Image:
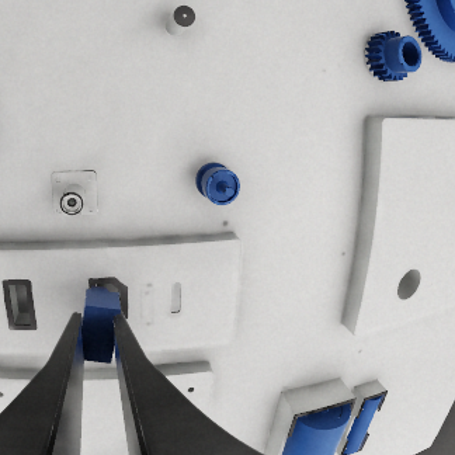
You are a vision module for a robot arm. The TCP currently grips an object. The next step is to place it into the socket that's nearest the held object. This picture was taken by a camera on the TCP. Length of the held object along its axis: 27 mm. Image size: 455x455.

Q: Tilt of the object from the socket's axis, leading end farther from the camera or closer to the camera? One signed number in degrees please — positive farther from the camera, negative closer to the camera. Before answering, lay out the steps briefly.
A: Leading end at (98, 305)
20 mm back along its center line: (98, 326)
If it were straight, that would be at (97, 332)
The difference has a component of 5.3 px closer to the camera
At about 2.31 px/mm, that's 5.3 / 2.31 = 2.3 mm
Its rear end leans asin(2.3 / 20) = 7° that way, so its leading end points farther from the camera
Answer: 7

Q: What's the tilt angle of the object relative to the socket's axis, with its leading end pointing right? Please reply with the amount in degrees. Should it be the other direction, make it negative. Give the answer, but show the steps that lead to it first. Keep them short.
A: Leading end at (98, 305)
20 mm back along its center line: (98, 326)
If it were straight, that would be at (97, 332)
The difference has a component of 0.9 px right
At about 2.82 px/mm, that's 0.9 / 2.82 = 0.3 mm
Its rear end leans asin(0.3 / 20) = 1° that way, so its leading end points left
Answer: -1

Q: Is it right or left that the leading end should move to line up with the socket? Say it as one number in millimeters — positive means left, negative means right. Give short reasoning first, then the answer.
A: Leading end at (98, 305), socket at (108, 303)
Gap along the axis ≈ 2.0 mm
Pushed straight in, it lands at (98, 303)
Its miss has a component of 10.7 px left
Scale that way ≈ 2.46 px/mm
Offset = 10.7 / 2.46 = 4.3 mm
Answer: -4.3

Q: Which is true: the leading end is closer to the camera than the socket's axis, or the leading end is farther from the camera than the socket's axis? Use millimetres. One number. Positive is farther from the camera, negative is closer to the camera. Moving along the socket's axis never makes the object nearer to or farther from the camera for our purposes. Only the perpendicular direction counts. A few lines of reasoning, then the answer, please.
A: Leading end at (98, 305), socket at (108, 303)
Gap along the axis ≈ 2.0 mm
Pushed straight in, it lands at (98, 303)
Its miss has a component of 0.3 px closer to the camera
Scale that way ≈ 2.12 px/mm
Offset = 0.3 / 2.12 = 0.1 mm
Answer: -0.1

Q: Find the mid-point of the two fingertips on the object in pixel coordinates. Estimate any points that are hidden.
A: (95, 316)

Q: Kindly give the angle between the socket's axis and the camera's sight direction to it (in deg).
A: 29

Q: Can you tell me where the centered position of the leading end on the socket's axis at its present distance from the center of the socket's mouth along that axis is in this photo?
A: (108, 306)
